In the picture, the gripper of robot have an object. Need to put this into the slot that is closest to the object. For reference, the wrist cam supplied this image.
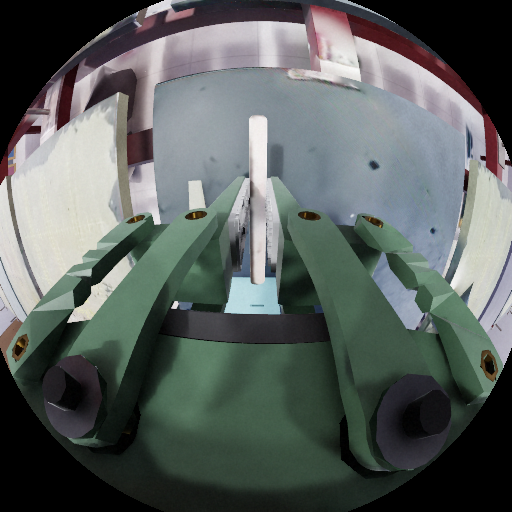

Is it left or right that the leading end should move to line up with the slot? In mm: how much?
Left, 0.6 mm
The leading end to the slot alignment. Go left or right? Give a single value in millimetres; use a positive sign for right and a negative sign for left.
-0.6
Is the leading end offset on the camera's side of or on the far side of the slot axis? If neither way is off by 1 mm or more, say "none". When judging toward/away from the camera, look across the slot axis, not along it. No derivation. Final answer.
Camera's side
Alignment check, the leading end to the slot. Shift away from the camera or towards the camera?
Away
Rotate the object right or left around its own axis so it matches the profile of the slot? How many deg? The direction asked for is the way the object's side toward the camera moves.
Unclear from this view: probably between 28° left and 0°. I'd look again from closer, or from another side.
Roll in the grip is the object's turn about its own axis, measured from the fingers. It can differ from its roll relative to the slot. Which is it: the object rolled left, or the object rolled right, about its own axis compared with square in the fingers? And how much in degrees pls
Hard to tell from this view: probably between 4° left and 25° right. I'd look again from closer, or from another side.
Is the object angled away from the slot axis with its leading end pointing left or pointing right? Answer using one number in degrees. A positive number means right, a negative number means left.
0
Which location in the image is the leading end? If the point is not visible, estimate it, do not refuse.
(257, 284)
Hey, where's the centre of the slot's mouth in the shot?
(256, 305)
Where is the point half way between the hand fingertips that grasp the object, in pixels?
(257, 194)
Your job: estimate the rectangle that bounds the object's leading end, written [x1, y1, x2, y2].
[251, 283, 263, 285]
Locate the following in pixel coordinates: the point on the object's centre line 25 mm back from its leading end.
(257, 256)
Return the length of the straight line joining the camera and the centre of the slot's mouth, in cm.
16.8 cm
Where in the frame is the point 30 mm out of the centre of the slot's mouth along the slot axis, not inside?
(256, 277)
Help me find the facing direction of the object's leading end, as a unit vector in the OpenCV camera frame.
[0.00, 0.90, 0.43]
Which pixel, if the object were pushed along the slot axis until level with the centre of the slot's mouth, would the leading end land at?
(257, 308)
